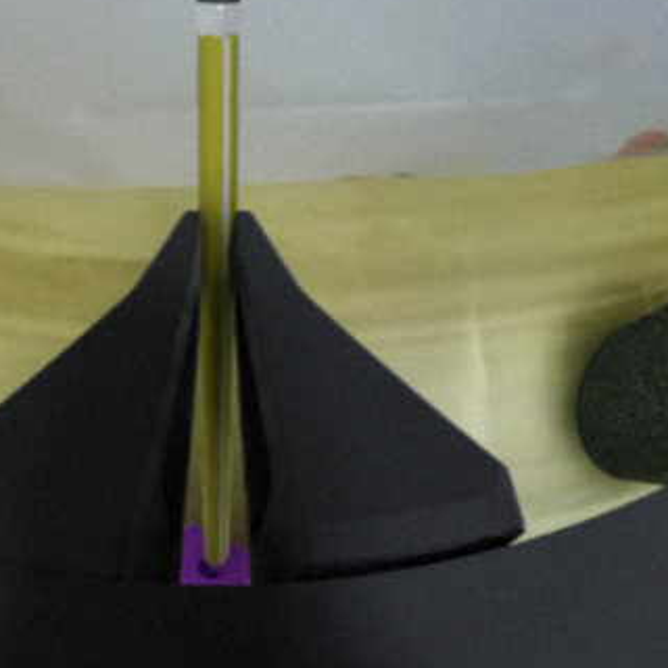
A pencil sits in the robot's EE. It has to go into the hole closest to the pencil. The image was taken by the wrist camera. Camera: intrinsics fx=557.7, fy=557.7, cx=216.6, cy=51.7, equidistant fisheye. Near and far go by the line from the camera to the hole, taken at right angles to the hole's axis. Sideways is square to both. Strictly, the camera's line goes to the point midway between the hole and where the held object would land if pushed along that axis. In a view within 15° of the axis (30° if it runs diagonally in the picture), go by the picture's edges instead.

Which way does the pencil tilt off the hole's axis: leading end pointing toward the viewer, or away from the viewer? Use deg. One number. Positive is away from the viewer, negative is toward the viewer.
-11
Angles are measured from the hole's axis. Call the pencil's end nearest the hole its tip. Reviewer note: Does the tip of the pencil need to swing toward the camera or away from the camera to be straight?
The tip needs to swing 11° away from the camera.
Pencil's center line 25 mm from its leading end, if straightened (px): [206, 537]
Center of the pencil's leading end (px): [216, 556]
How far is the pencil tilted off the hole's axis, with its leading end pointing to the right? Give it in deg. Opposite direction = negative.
-12
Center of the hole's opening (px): [210, 567]
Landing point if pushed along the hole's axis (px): [220, 565]
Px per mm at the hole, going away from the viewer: 2.5
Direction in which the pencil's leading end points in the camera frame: [0.00, 0.99, 0.15]
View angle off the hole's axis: 15 degrees
